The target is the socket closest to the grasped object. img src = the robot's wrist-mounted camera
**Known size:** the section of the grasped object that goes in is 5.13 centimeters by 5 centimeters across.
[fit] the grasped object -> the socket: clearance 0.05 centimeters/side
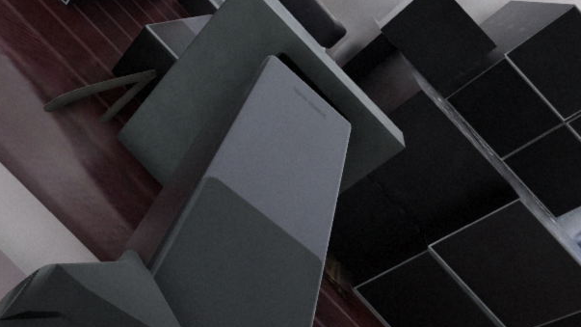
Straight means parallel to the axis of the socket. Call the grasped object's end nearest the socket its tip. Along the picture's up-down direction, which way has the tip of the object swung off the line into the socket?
Upward
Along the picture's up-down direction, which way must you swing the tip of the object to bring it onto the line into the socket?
Downward
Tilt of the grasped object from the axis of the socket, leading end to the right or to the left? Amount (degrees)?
right, 2°
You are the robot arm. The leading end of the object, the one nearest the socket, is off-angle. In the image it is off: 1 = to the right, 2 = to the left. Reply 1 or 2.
1
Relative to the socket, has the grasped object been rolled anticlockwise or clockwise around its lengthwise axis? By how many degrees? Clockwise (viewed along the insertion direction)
clockwise, 1°
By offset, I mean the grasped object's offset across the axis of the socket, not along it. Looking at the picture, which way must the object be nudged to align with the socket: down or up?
Down
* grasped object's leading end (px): [279, 115]
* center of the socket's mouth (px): [282, 118]
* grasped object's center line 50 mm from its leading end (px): [247, 190]
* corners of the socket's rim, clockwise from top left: [281, 49], [353, 124], [283, 180], [219, 113]
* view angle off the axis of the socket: 21°
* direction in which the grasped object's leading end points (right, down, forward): [0.33, -0.63, 0.70]
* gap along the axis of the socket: 15 mm
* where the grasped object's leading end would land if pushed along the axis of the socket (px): [286, 107]
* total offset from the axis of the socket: 6 mm
